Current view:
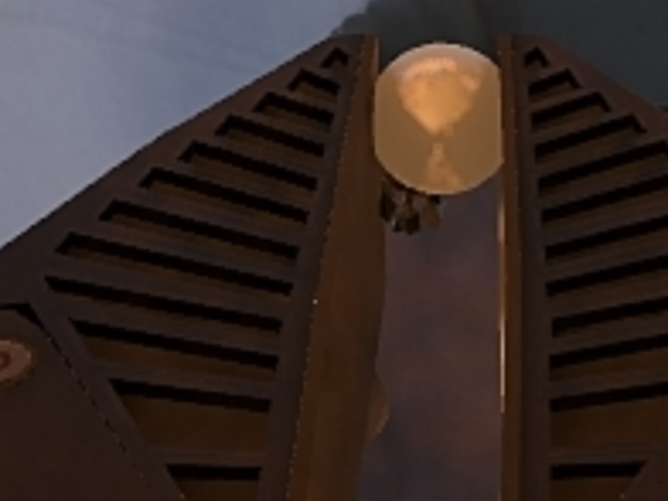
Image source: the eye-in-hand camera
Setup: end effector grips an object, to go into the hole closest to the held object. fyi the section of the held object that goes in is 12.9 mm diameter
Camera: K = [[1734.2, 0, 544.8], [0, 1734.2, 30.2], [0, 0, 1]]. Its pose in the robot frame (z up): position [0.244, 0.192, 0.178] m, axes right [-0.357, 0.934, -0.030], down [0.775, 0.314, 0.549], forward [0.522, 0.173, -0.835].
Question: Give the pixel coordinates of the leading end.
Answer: [395, 230]
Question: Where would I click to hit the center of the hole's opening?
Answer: [320, 393]
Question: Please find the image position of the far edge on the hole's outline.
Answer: [341, 347]
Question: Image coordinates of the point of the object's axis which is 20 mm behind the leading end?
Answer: [458, 78]
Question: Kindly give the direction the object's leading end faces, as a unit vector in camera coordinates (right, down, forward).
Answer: [-0.33, 0.74, 0.59]
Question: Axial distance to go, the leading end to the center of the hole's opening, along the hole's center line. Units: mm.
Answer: 19.4 mm
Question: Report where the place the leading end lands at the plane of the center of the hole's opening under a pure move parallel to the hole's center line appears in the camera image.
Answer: [335, 367]
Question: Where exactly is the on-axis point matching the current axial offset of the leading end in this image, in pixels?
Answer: [381, 254]
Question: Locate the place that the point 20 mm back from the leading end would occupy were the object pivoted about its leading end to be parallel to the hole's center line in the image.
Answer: [465, 69]
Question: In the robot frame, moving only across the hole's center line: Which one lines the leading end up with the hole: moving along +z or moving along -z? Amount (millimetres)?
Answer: +z, 3.9 mm
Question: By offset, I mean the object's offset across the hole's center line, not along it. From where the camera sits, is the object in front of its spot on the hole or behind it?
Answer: behind
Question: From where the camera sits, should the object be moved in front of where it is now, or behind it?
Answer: in front
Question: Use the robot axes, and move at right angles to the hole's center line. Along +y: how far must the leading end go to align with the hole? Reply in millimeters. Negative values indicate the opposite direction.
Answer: -1.0
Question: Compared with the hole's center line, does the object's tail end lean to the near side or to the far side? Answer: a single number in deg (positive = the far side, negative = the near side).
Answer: -5
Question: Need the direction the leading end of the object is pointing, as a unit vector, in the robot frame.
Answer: [1.00, 0.03, -0.08]
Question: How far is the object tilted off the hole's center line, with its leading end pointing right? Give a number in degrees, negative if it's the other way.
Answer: 1
